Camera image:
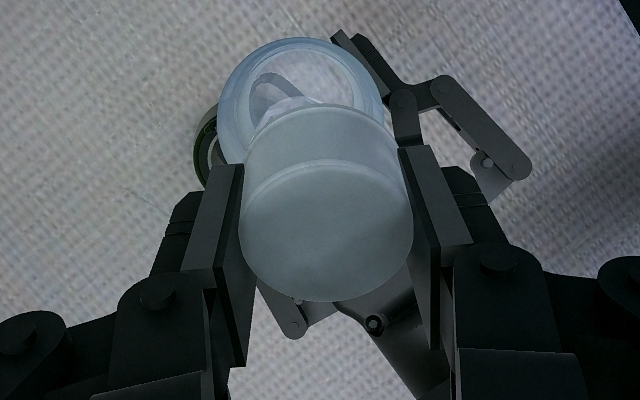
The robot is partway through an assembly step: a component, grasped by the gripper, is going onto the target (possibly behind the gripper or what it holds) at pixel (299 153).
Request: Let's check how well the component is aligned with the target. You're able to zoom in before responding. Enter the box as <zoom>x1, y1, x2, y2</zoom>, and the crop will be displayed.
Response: <zoom>220, 80, 470, 330</zoom>
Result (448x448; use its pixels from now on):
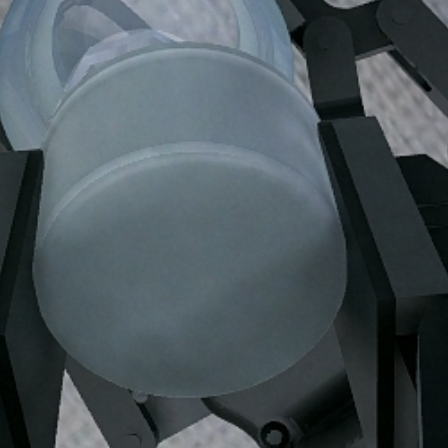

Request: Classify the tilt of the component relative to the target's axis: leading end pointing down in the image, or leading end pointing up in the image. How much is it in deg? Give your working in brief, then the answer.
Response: Leading end at (184, 174)
20 mm back along its center line: (190, 277)
If it were straight, that would be at (190, 215)
The difference has a component of 65.1 px down in the image
At about 9.58 px/mm, that's 65.1 / 9.58 = 6.8 mm
Its rear end leans asin(6.8 / 20) = 20° that way, so its leading end points up in the image
So: 20° up

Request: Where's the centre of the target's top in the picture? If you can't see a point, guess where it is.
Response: (143, 130)

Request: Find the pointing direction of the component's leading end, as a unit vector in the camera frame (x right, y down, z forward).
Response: [-0.03, -0.56, 0.83]

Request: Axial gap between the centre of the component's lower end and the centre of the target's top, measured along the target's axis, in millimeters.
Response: Hard to tell when looking along the axis: about 23 to 39 mm. A side view would help.

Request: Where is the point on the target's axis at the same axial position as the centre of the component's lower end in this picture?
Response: (140, 174)

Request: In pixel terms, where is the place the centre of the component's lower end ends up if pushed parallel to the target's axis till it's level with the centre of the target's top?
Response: (178, 131)
